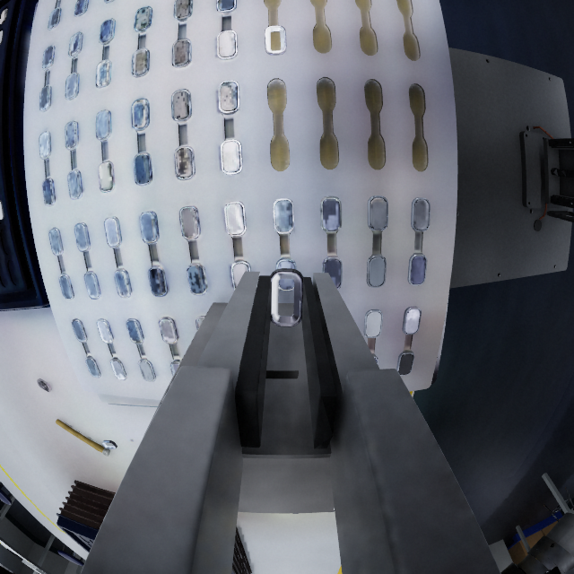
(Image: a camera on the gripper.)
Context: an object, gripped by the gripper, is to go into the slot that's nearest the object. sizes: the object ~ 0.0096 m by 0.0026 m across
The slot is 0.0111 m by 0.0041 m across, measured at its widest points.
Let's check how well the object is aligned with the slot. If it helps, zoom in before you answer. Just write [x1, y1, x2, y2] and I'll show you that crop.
[210, 250, 380, 420]
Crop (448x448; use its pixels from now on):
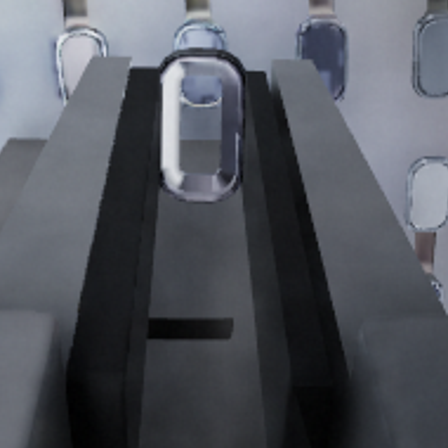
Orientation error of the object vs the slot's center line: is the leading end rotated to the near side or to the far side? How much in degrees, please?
near side, 9 degrees
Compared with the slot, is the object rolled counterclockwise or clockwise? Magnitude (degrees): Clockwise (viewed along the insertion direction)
clockwise, 1 degree
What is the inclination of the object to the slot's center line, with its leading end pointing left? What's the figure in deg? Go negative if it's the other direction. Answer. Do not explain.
1
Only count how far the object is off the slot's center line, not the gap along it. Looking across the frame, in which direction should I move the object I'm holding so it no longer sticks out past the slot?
To the left.
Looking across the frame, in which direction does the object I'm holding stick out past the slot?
To the right.
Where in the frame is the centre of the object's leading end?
(199, 202)
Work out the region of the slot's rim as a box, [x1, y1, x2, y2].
[136, 318, 233, 339]
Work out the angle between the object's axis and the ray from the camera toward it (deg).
71 degrees
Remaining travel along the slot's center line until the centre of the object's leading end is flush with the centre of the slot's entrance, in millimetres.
16.4 mm
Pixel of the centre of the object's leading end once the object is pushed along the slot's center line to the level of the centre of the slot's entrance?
(199, 329)
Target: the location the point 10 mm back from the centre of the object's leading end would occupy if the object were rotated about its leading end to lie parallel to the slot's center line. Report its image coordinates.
(199, 111)
